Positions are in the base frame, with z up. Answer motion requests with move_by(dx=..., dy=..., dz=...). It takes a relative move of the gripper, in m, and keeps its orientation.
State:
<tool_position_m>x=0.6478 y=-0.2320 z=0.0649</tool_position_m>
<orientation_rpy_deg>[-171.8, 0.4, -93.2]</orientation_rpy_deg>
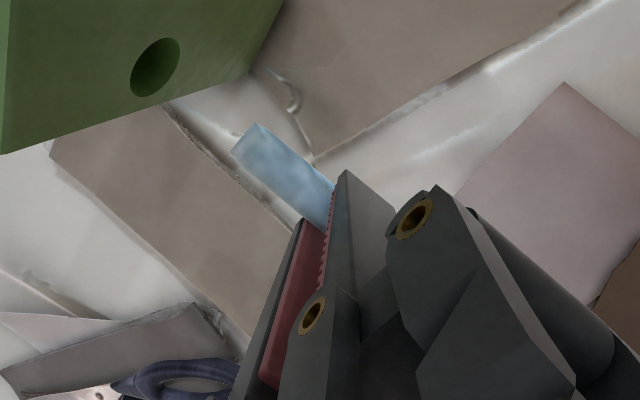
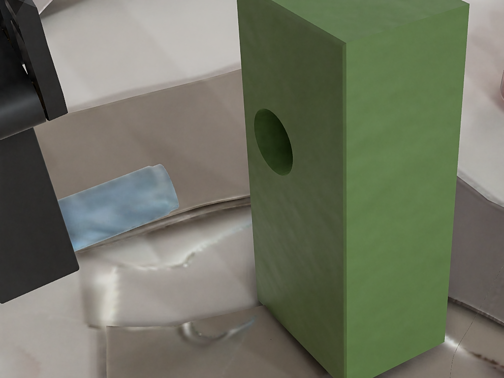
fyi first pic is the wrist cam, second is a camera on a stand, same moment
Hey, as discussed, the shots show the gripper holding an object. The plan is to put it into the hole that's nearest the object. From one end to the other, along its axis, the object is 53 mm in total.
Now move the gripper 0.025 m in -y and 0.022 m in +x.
move_by(dx=0.0220, dy=-0.0250, dz=0.0000)
